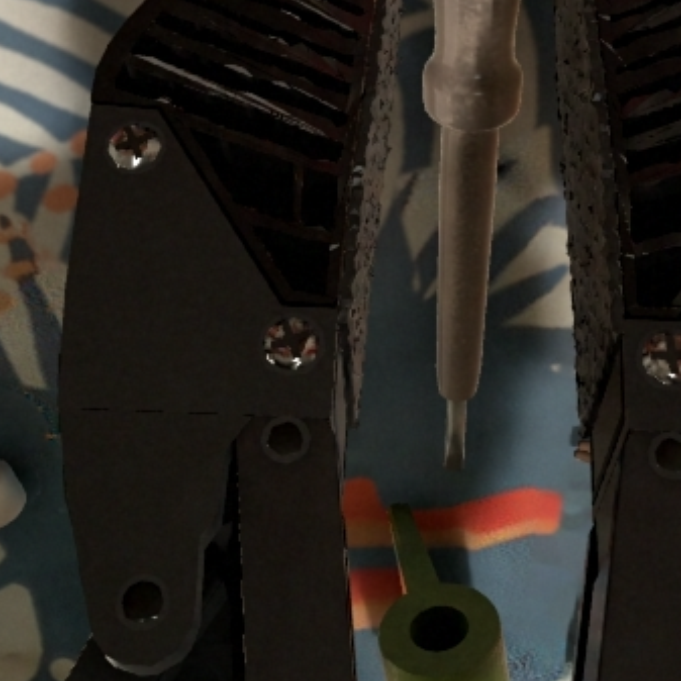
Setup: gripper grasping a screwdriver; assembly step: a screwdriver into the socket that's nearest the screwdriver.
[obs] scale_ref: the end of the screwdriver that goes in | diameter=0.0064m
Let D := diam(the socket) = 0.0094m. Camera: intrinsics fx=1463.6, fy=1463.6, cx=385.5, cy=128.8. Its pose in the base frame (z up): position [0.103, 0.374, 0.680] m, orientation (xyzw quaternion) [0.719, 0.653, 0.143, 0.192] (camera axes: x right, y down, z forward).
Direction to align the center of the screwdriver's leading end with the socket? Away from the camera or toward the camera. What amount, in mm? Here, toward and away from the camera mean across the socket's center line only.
toward, 0.8 mm

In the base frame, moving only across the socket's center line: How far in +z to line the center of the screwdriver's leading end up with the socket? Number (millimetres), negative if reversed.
1.6

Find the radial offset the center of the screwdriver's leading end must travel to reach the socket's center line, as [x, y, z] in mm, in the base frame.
[0.2, -6.1, 1.6]

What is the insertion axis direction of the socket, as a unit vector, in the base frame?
[1.00, 0.04, 0.00]

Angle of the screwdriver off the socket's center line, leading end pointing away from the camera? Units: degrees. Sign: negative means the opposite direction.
3.1

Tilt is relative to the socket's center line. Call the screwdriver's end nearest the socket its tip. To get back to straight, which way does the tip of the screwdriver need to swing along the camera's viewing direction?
Toward the camera

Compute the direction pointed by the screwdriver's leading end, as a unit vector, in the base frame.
[0.99, -0.12, -0.03]

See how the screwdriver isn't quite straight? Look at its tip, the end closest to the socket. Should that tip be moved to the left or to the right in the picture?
Right

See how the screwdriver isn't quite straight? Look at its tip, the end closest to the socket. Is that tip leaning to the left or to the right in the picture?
Left

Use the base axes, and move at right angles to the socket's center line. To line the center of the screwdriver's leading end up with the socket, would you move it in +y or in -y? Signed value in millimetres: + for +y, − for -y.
-6.1
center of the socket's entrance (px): [438, 628]
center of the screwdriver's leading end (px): [453, 468]
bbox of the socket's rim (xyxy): [409, 605, 468, 651]
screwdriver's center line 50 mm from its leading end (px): [467, 180]
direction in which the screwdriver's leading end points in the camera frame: [-0.01, 0.87, 0.49]
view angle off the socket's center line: 44.2°
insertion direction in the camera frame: [0.15, 0.88, 0.45]
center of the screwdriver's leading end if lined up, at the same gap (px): [412, 479]
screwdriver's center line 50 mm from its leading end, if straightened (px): [406, 175]
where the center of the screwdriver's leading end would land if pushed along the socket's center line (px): [477, 617]
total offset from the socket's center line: 6.3 mm
